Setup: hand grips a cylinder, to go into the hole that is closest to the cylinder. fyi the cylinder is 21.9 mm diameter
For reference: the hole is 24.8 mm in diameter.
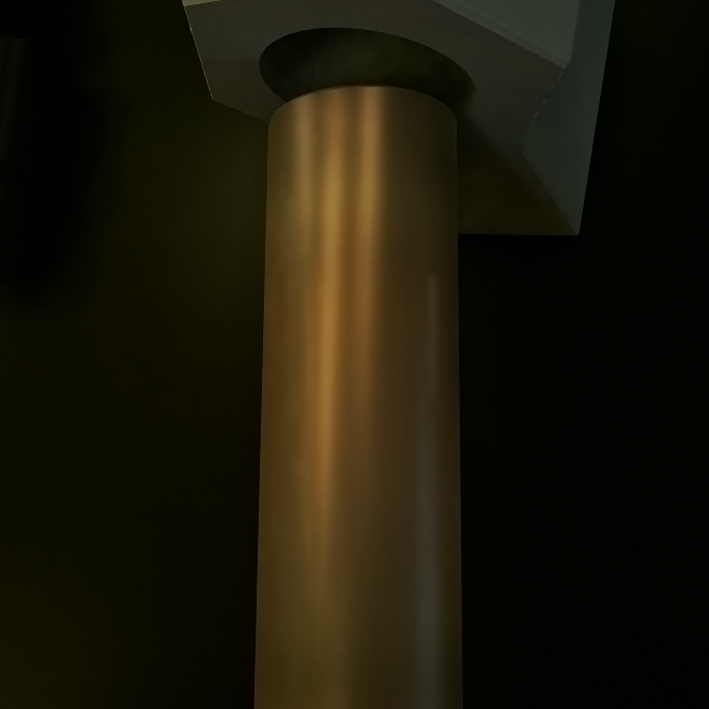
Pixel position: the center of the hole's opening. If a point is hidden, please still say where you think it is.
(366, 86)

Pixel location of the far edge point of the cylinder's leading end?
(355, 165)

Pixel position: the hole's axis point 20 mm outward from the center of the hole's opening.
(335, 256)

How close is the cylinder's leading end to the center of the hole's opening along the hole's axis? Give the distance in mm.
3 mm

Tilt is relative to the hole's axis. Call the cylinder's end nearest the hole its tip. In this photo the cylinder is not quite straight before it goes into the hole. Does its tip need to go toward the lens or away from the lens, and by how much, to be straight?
Toward the lens, 3°

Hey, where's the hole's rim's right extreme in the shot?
(474, 105)

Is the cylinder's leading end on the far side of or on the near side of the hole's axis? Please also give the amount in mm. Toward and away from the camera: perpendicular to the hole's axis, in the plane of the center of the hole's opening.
4 mm to the far side

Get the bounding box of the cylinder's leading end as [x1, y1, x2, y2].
[269, 83, 456, 165]

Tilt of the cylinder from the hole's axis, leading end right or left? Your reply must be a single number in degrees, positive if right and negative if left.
-9

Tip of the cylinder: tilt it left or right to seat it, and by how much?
Right by 9°

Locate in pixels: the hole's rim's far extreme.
(358, 129)

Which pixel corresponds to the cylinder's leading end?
(361, 128)

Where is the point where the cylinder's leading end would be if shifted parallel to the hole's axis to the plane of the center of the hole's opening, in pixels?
(366, 102)

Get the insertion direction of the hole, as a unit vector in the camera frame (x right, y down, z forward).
[0.18, -0.98, 0.10]

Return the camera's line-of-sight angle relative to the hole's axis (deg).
65

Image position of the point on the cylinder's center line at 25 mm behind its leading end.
(360, 337)

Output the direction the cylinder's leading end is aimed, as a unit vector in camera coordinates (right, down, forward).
[0.02, -0.99, 0.15]

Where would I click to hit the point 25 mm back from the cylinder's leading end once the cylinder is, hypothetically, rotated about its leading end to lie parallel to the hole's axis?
(323, 335)
